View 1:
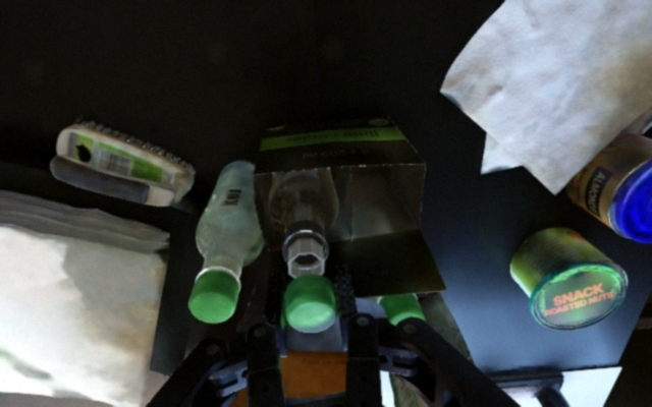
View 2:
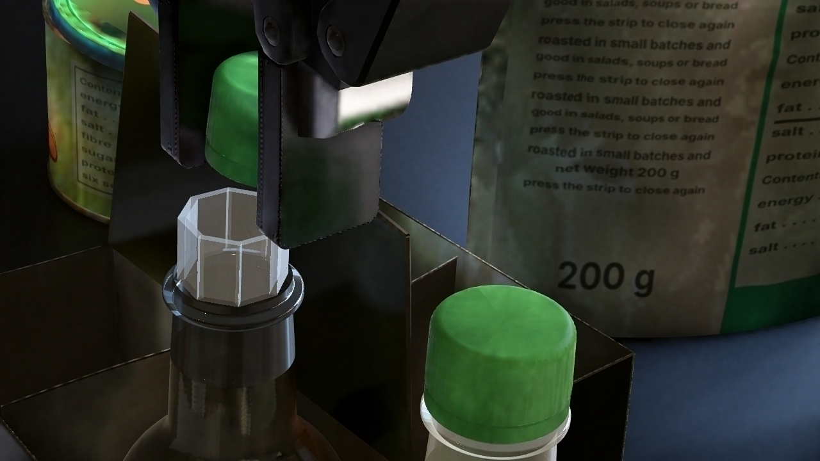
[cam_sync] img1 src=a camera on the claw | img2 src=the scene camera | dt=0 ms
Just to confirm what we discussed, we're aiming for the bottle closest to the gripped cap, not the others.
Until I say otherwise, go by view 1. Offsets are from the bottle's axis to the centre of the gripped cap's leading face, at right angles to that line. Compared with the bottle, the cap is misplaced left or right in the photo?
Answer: Right
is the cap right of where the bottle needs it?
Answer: yes
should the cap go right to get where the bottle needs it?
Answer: no
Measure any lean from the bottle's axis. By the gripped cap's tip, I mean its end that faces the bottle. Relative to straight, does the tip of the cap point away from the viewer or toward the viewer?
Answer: toward
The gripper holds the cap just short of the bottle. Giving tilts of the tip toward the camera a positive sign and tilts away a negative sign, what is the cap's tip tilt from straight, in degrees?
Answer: +6°
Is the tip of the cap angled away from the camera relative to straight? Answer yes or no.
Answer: no
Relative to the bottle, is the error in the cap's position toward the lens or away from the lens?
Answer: Away from the lens
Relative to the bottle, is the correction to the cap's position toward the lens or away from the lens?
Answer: Toward the lens
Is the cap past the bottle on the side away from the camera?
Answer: Yes
